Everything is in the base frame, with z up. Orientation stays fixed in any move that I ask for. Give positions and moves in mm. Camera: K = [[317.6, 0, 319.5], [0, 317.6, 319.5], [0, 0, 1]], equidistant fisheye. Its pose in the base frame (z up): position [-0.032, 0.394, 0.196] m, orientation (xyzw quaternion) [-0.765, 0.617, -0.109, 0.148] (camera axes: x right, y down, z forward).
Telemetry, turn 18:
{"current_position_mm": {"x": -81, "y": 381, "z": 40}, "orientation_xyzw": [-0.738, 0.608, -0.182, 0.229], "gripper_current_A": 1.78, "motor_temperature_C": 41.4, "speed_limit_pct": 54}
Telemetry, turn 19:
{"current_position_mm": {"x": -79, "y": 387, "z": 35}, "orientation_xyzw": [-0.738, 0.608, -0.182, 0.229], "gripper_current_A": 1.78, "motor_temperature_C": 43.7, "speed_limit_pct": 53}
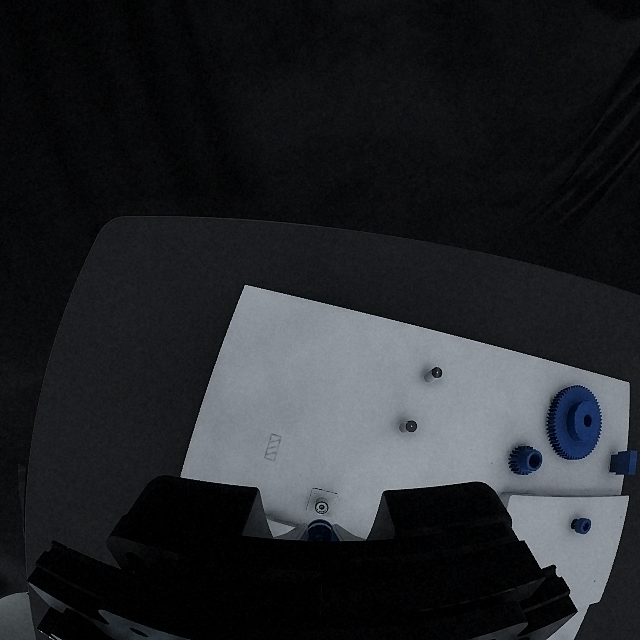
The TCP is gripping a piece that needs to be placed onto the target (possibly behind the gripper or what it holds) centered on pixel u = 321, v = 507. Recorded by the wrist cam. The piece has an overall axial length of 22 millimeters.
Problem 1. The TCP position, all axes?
{"x": -79, "y": 387, "z": 35}
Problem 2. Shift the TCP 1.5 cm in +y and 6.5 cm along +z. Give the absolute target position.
{"x": -79, "y": 402, "z": 100}
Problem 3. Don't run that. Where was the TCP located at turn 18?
{"x": -81, "y": 381, "z": 40}
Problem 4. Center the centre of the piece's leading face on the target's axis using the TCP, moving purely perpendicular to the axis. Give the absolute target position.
{"x": -73, "y": 388, "z": 35}
